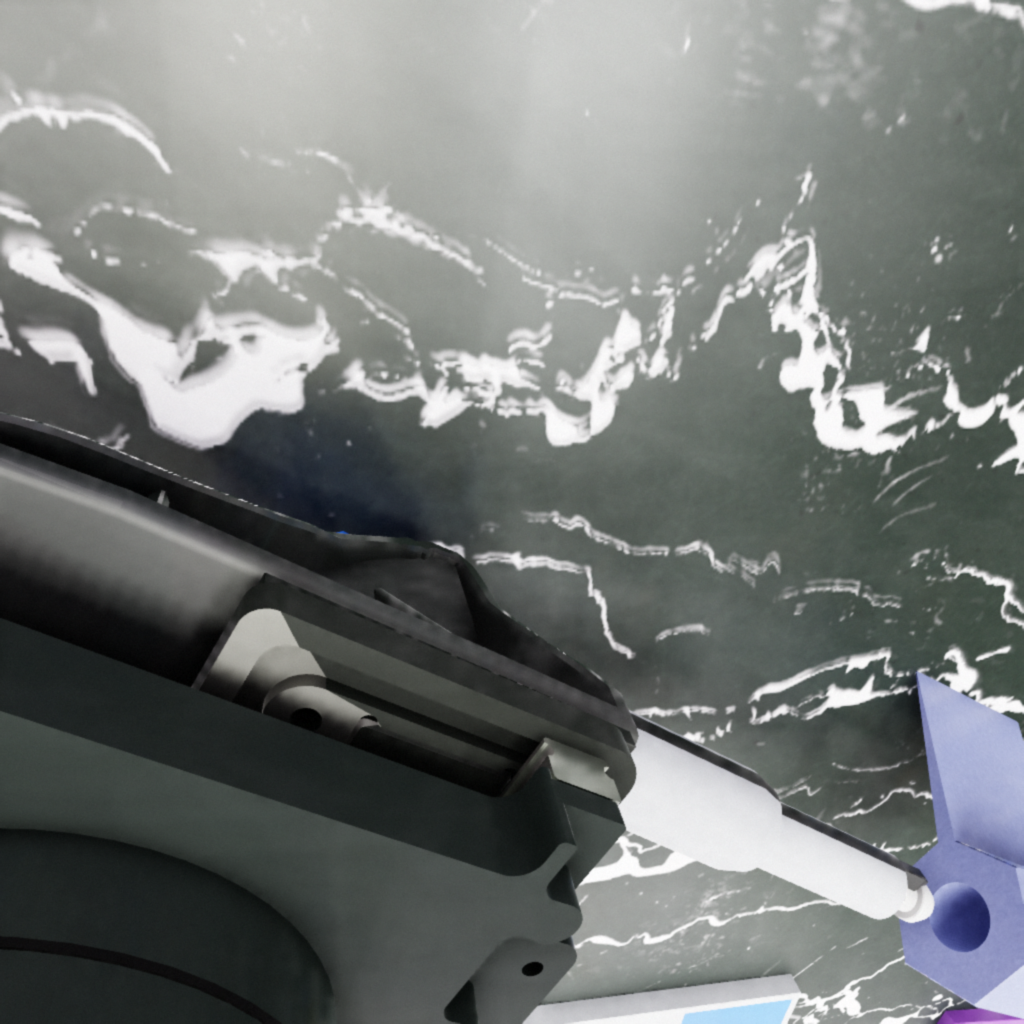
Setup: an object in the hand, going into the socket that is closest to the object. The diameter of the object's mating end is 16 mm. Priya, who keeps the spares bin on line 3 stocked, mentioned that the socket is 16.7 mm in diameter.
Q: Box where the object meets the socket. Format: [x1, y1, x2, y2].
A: [724, 724, 1024, 1024]
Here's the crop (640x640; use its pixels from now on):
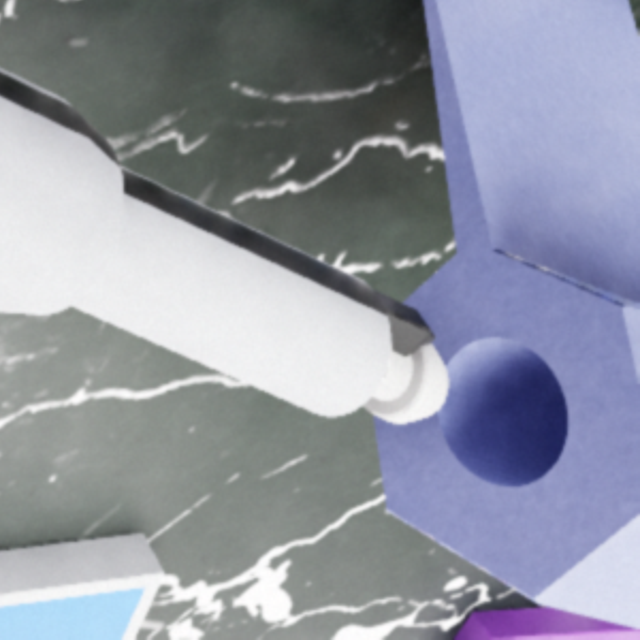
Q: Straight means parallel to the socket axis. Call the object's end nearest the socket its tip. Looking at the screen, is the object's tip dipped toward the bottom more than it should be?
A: Yes
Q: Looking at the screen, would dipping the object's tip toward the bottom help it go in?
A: No
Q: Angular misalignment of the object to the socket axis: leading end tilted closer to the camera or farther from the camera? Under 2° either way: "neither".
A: Closer
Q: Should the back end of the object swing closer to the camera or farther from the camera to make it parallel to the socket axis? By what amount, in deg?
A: Closer, 8°
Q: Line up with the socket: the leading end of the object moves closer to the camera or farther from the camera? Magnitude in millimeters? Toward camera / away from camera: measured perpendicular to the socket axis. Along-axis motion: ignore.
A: Closer, 0.2 mm
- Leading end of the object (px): (421, 383)
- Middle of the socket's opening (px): (500, 410)
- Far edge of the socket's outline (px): (438, 390)
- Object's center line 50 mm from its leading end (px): (99, 236)
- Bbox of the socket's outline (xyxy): [437, 337, 568, 486]
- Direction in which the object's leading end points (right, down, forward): [0.85, 0.45, 0.28]
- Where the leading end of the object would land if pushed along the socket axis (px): (499, 408)
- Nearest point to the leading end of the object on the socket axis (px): (422, 385)
